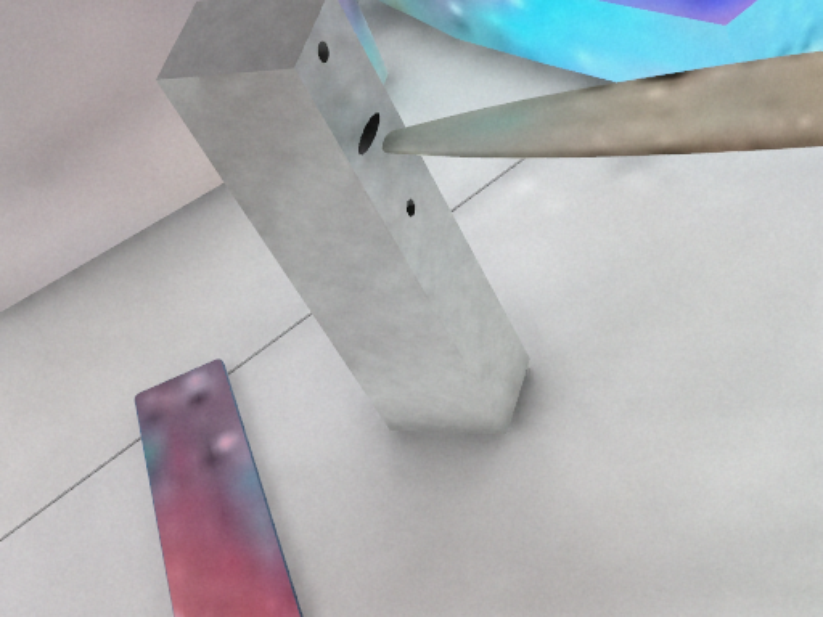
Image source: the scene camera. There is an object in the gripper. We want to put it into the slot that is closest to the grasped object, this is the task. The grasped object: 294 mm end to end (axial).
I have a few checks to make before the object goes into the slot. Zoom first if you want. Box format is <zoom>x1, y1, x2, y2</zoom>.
<zoom>300, 40, 600, 340</zoom>
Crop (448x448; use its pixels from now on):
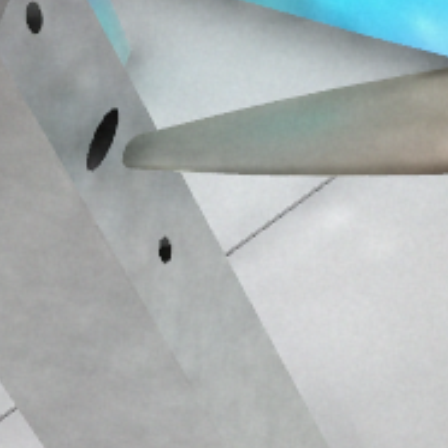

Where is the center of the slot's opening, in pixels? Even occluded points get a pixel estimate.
(102, 139)

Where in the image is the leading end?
(126, 152)

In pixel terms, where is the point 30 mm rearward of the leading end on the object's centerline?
(323, 132)

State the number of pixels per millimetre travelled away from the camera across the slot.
3.4

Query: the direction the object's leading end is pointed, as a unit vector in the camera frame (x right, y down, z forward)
[-0.92, 0.05, 0.38]

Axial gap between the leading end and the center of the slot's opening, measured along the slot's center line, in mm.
3.0 mm

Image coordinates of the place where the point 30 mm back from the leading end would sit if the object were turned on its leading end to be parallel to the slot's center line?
(316, 141)

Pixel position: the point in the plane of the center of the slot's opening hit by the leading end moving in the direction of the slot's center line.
(107, 153)

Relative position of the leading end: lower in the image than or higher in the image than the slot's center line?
lower

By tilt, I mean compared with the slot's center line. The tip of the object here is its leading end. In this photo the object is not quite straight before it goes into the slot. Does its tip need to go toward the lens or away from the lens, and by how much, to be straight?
Away from the lens, 6°

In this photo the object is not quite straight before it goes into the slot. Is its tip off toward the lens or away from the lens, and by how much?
Toward the lens, 6°

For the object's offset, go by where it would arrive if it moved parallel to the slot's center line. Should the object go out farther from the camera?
No

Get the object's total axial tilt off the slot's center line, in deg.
6°
